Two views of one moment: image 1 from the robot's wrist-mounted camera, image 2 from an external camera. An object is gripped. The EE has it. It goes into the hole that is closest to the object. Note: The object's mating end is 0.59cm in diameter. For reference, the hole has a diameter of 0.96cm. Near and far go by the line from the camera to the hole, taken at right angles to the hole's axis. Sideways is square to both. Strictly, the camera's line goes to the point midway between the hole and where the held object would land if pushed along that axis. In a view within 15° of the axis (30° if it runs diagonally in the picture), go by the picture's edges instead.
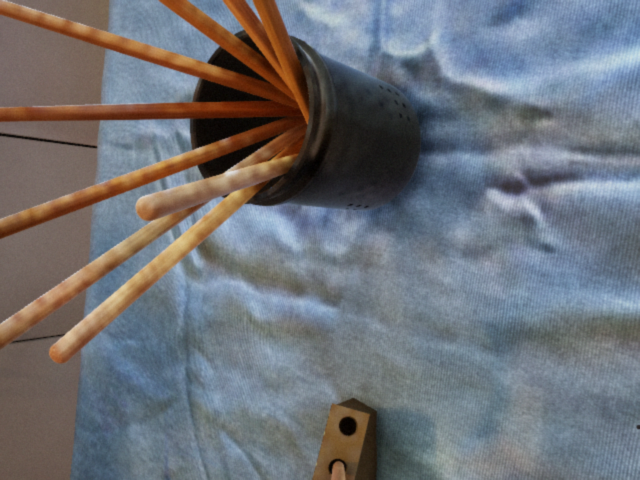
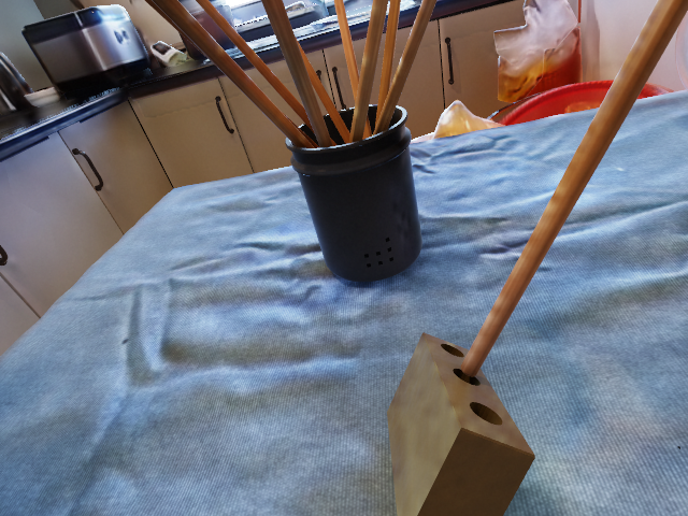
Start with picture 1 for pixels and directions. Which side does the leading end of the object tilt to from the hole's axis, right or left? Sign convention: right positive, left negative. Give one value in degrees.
1
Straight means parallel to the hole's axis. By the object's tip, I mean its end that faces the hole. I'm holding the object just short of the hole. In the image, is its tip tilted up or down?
Up
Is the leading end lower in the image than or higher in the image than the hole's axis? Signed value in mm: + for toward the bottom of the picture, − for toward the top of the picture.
-1.0
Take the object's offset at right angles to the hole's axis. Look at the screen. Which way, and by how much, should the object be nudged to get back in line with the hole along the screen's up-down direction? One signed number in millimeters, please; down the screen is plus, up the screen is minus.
+1.0 mm
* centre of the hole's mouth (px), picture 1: x=337, y=469
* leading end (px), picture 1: x=338, y=466
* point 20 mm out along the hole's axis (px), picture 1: x=338, y=471
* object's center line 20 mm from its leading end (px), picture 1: x=338, y=473
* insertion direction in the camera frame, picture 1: [0.02, 0.32, 0.95]
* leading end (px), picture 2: x=466, y=373
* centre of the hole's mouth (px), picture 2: x=466, y=376
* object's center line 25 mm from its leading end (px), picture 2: x=501, y=310
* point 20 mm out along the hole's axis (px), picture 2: x=491, y=324
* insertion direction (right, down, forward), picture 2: [-0.36, 0.91, 0.19]
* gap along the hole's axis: 0.9 mm
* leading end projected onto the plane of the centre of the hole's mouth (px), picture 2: x=465, y=375
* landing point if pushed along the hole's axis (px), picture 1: x=338, y=466
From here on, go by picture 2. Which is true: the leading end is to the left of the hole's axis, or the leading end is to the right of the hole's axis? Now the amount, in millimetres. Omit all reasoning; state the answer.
left, 0.4 mm
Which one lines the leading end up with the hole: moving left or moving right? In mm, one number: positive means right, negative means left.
0.4
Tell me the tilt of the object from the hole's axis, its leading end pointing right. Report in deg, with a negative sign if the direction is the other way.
-3
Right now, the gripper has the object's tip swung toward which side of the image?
Left
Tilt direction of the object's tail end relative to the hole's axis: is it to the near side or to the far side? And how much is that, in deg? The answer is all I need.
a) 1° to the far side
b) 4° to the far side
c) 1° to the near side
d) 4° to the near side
d
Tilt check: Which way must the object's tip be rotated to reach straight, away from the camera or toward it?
The tip must be rotated 4° toward the camera.
